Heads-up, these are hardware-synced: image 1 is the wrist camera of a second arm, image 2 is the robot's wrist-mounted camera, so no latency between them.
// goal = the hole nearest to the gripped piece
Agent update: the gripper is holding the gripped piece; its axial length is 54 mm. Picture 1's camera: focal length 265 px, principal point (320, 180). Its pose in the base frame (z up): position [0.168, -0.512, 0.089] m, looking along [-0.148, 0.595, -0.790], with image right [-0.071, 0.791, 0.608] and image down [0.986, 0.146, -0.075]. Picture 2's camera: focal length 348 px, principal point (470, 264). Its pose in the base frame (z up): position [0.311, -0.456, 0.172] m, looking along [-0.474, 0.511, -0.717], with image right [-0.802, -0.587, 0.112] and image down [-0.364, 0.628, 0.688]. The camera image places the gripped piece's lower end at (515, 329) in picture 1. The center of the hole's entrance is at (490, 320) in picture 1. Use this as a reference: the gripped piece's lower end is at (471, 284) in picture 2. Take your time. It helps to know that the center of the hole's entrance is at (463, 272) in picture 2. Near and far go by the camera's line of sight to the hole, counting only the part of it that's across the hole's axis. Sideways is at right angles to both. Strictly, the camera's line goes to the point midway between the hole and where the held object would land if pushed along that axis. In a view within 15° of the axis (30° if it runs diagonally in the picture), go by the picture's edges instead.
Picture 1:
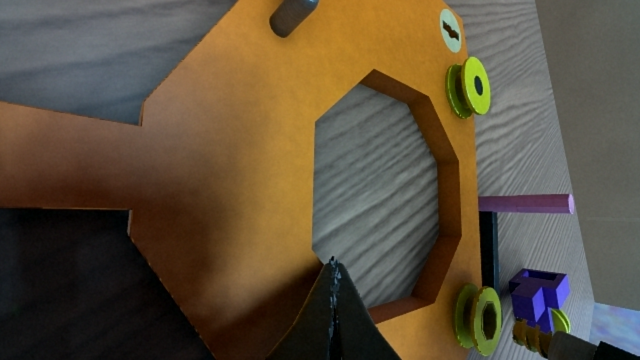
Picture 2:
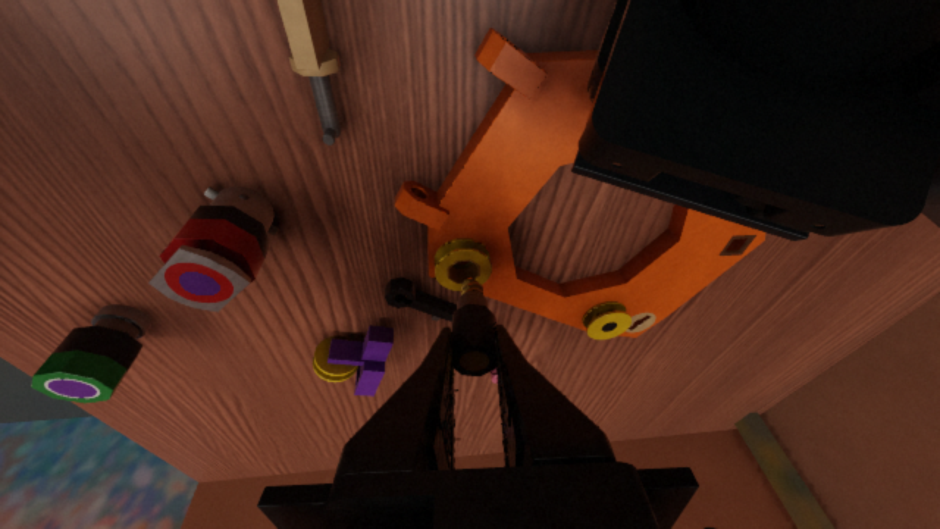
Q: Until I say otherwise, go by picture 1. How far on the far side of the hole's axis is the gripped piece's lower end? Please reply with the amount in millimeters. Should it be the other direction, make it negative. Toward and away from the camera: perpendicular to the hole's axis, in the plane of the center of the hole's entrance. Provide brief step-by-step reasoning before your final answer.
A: Picture 1: leading end at (515, 329), hole at (490, 320)
Picture 2: leading end at (471, 284), hole at (463, 272)
Let g be the gap along the axis, d the offset away from picture 1's camera, and s the offset downward in picture 1
s ≈ 0.1 mm
In picture 1 it looks 10.5 mm out along the axis: 0.94 g + 0.34 d = 10.5
In picture 2 it looks 3.5 mm across the axis (right is positive): -0.84 d - 0.55 s = 3.5
Solving: g = 12.7 mm, d = -4.2 mm
=> -4.2
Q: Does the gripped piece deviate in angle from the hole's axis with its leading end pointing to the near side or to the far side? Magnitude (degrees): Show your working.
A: Leading end at (515, 329)
20 mm back along its center line: (570, 355)
If it were straight, that would be at (571, 346)
The difference has a component of 0.2 px to the near side
At about 0.58 px/mm, that's 0.2 / 0.58 = 0.3 mm
Its rear end leans asin(0.3 / 20) = 1° that way, so its leading end points to the far side
=> Far side, 1 deg
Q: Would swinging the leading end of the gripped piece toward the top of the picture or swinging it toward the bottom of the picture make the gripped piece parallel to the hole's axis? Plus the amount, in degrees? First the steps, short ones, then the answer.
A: Leading end at (515, 329)
20 mm back along its center line: (570, 355)
If it were straight, that would be at (571, 346)
The difference has a component of 9.2 px toward the bottom of the picture
At about 2.62 px/mm, that's 9.2 / 2.62 = 3.5 mm
Its rear end leans asin(3.5 / 20) = 10° that way, so its leading end points toward the top of the picture
=> Down, 10 deg
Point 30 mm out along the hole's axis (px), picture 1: (565, 344)
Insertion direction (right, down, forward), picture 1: [-0.61, 0.07, 0.79]
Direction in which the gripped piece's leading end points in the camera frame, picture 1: [-0.54, -0.08, 0.84]
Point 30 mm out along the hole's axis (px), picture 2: (469, 312)
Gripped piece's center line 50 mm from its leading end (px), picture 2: (474, 355)
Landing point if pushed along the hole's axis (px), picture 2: (469, 268)
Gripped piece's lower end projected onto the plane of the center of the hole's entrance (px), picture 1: (486, 320)
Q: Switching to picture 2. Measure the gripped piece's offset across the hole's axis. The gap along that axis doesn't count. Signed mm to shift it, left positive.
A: 3.5 mm
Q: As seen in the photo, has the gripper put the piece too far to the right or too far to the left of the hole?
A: It has put it too far to the right.
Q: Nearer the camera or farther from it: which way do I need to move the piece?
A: Farther from it.
